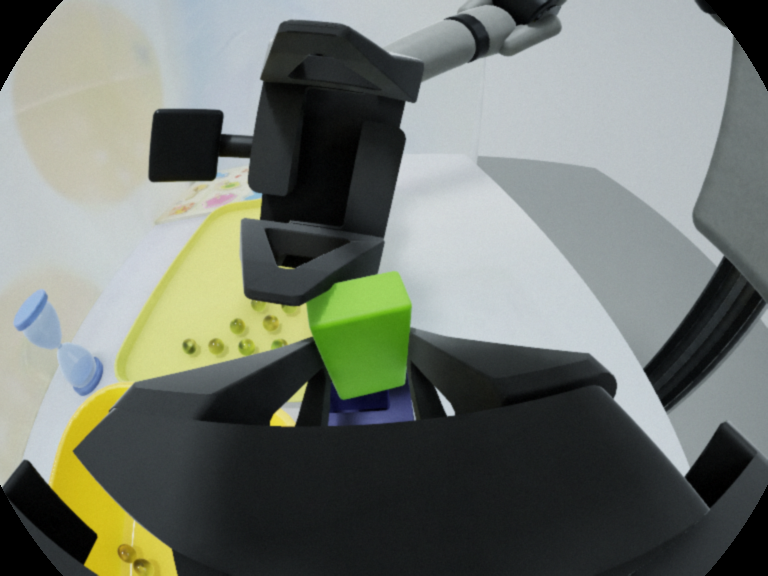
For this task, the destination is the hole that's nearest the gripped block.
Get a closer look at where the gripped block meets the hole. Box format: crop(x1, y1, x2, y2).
crop(250, 230, 490, 470)
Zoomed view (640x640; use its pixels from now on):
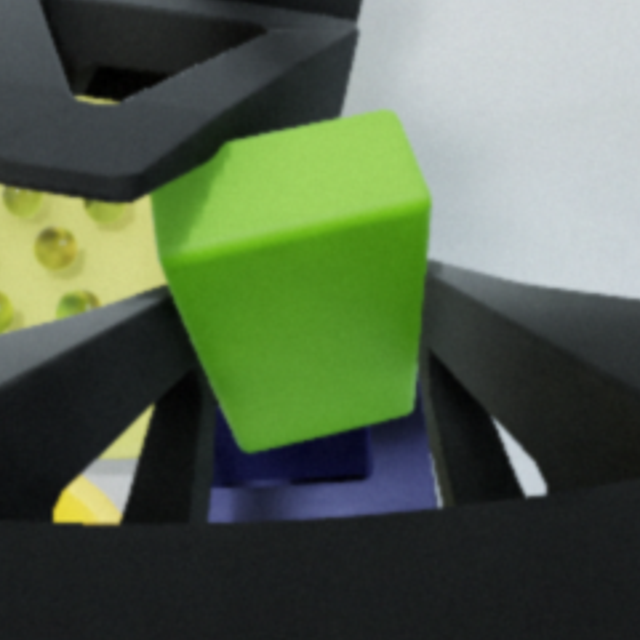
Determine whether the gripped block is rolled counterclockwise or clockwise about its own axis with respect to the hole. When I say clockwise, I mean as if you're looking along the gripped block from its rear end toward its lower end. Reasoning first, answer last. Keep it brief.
Across its lower end, its midline runs from (234, 417) to (403, 377)
Matched to the hole, that would run from (232, 403) to (406, 391)
So it's rolled about 10° counterclockwise
Final answer: counterclockwise
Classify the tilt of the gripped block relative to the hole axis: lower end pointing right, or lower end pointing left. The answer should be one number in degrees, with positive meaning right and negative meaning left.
2
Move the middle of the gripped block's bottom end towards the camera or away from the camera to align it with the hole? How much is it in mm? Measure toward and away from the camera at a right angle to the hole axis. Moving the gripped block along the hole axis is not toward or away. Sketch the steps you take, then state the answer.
Lower end at (319, 398), hole at (280, 442)
Gap along the axis ≈ 9.5 mm
Pushed straight in, it lands at (322, 425)
Its miss has a component of 10.8 px away from the camera
Scale that way ≈ 4.97 px/mm
Offset = 10.8 / 4.97 = 2.2 mm
Final answer: towards, 2.2 mm
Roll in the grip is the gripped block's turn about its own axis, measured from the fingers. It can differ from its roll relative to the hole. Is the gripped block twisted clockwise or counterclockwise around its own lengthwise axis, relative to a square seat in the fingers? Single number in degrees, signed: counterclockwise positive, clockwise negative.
10
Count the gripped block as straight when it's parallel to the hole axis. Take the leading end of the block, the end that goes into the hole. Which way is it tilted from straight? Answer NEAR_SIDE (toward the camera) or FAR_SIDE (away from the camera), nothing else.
FAR_SIDE
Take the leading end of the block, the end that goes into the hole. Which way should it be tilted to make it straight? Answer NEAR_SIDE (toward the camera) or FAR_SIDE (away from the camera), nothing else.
NEAR_SIDE
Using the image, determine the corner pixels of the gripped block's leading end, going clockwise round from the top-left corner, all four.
(226, 379), (391, 340), (416, 415), (242, 457)
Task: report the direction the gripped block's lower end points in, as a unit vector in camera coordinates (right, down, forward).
[0.02, 0.65, 0.76]
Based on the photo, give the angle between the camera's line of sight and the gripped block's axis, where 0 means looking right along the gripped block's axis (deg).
24°
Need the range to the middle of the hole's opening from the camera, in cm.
14.1 cm
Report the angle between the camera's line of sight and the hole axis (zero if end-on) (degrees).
28°
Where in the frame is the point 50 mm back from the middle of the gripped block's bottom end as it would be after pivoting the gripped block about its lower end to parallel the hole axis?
(295, 180)
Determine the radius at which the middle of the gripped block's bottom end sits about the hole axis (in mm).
8.0 mm
